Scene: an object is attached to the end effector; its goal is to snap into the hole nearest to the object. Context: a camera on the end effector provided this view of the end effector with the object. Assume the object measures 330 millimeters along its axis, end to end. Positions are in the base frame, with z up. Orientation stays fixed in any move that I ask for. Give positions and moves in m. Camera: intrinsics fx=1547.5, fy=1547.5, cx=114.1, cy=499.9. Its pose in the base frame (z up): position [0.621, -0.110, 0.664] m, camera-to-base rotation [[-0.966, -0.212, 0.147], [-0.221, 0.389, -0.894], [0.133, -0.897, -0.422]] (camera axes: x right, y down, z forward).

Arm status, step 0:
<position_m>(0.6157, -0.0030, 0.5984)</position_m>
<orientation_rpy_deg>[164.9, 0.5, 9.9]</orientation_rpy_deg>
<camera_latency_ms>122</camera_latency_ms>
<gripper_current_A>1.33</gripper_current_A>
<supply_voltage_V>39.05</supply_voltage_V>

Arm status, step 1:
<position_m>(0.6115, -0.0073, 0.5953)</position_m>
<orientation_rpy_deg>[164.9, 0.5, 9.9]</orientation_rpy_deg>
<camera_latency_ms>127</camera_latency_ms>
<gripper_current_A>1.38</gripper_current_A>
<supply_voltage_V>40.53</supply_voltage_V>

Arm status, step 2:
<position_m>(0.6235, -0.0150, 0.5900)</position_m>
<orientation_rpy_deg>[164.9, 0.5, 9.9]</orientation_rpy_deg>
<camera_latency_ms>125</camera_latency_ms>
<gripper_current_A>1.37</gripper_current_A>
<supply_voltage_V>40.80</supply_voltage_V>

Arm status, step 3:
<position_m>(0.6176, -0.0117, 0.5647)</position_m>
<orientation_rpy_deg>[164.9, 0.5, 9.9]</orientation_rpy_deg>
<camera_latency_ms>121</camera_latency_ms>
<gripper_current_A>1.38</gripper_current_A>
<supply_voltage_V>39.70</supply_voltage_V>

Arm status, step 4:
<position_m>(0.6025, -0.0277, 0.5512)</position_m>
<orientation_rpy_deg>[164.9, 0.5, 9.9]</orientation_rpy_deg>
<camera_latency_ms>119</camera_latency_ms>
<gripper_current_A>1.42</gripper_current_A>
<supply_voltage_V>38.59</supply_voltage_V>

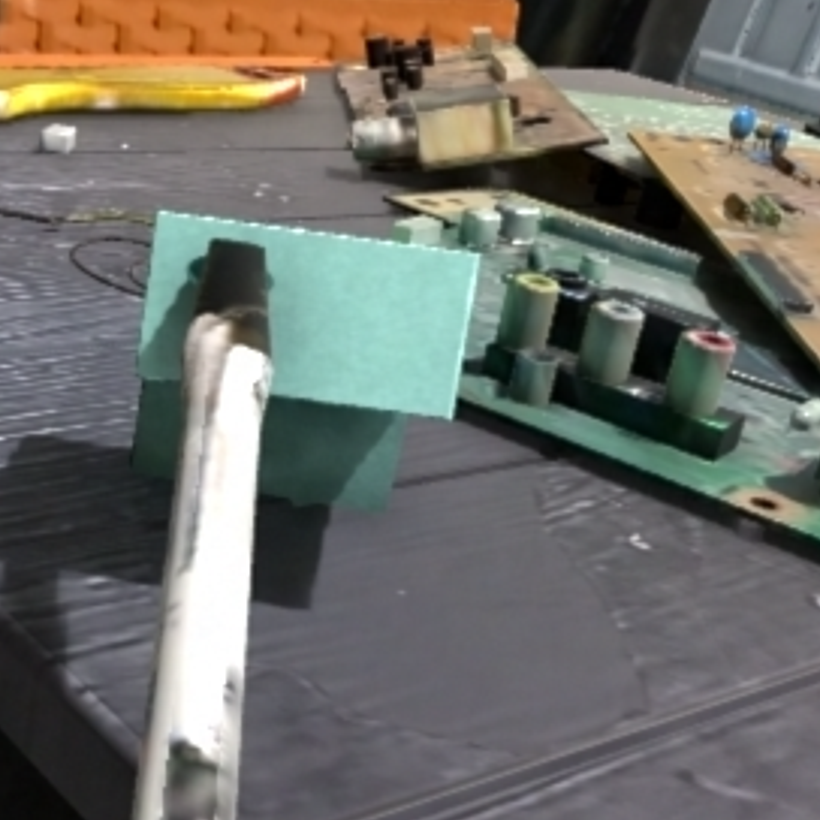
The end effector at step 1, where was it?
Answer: (0.6115, -0.0073, 0.5953)
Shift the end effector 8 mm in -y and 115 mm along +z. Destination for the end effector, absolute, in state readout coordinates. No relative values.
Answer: (0.6025, -0.0357, 0.6662)
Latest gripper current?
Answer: 1.42 A
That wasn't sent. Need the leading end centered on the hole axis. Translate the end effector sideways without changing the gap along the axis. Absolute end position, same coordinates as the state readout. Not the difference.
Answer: (0.6027, -0.0267, 0.5477)
